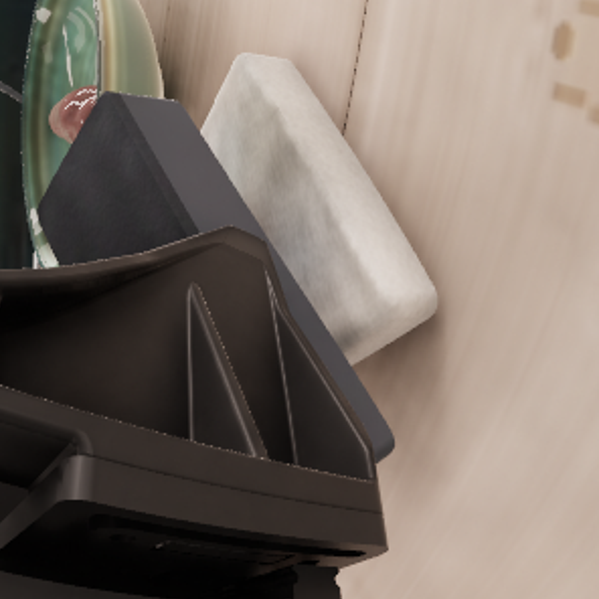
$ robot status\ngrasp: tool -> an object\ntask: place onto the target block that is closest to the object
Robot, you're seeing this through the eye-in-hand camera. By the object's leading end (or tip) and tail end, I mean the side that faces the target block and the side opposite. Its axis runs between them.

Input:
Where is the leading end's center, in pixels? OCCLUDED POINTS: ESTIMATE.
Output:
[218, 301]

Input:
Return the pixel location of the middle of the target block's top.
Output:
[255, 224]

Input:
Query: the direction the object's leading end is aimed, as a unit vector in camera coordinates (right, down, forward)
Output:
[0.75, -0.11, 0.65]

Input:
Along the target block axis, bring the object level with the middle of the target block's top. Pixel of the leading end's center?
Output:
[270, 296]

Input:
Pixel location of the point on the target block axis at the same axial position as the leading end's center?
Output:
[203, 225]

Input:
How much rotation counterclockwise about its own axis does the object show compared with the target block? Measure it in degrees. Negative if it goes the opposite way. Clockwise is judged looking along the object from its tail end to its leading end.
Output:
-0.4

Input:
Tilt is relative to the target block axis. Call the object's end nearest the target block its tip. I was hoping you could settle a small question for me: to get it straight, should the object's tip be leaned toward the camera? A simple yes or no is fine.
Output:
Yes

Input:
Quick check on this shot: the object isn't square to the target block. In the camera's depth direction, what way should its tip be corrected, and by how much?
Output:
Toward the camera, 15.9°

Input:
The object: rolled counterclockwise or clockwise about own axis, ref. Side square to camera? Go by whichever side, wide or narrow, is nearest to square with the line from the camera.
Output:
counterclockwise

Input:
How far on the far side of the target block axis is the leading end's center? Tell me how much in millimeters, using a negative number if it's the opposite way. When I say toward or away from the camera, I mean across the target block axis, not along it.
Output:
-7

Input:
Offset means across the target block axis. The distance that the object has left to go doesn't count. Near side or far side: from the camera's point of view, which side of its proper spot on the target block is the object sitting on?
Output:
Near side

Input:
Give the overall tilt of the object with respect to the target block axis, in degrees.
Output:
16.1°
